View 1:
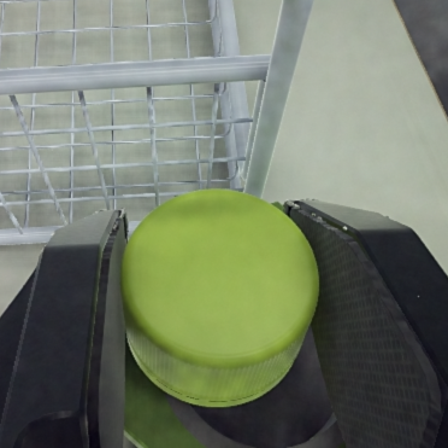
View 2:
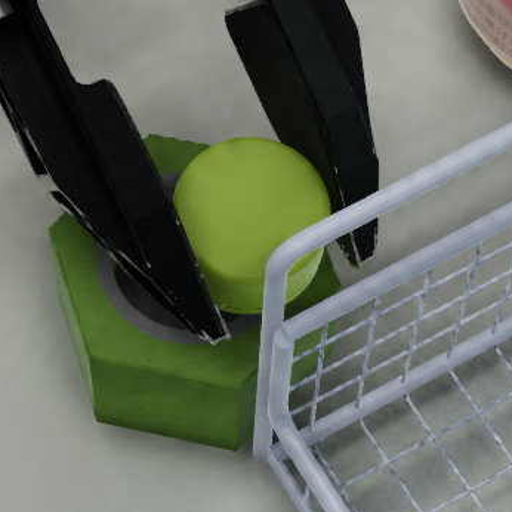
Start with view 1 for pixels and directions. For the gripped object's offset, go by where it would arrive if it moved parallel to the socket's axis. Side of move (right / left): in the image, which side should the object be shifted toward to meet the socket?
Right

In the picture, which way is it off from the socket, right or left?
left

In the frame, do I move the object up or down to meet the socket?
down

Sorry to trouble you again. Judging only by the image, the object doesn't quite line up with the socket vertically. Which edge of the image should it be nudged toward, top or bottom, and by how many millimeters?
Bottom, 4.0 mm

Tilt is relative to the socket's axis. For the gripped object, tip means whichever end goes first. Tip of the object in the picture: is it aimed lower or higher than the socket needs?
lower
